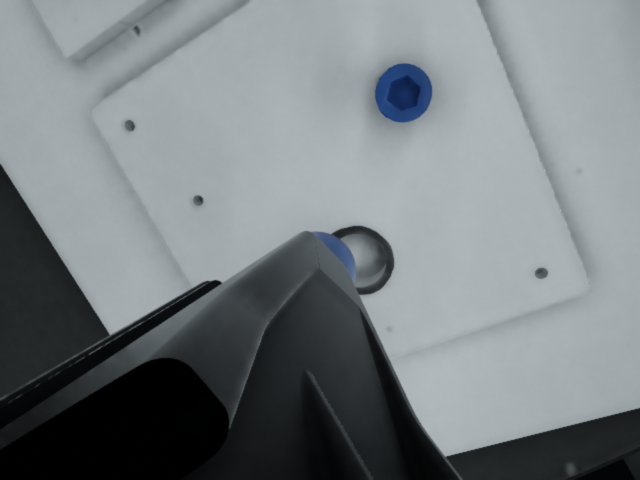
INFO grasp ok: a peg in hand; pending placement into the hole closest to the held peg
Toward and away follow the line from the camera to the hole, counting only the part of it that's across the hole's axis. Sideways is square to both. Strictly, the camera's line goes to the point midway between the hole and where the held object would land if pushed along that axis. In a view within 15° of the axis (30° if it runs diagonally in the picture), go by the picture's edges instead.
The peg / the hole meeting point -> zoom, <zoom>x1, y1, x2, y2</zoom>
<zoom>230, 100, 450, 320</zoom>
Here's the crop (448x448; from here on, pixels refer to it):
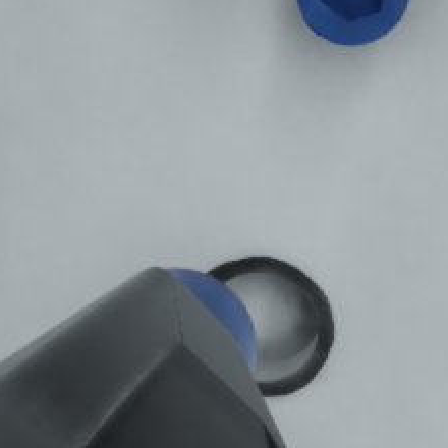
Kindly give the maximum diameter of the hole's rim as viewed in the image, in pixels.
117 px
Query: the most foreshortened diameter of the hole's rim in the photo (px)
108 px
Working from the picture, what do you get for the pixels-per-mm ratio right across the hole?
6.8
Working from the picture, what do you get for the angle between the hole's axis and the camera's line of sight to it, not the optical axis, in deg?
21 degrees
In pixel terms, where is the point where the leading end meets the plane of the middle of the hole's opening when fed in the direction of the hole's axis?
[236, 244]
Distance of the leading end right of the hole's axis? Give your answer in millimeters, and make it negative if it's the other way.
-8.0
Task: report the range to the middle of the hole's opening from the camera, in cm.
13.5 cm
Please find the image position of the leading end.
[180, 342]
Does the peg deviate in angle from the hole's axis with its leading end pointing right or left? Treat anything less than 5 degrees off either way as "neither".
neither
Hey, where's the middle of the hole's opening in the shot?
[259, 328]
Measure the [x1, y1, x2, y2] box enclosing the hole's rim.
[203, 273, 317, 382]
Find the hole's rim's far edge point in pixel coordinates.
[237, 377]
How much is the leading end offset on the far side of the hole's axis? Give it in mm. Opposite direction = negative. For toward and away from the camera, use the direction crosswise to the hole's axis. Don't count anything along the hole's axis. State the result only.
-10.4
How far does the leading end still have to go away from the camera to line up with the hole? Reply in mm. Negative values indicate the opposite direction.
10.4
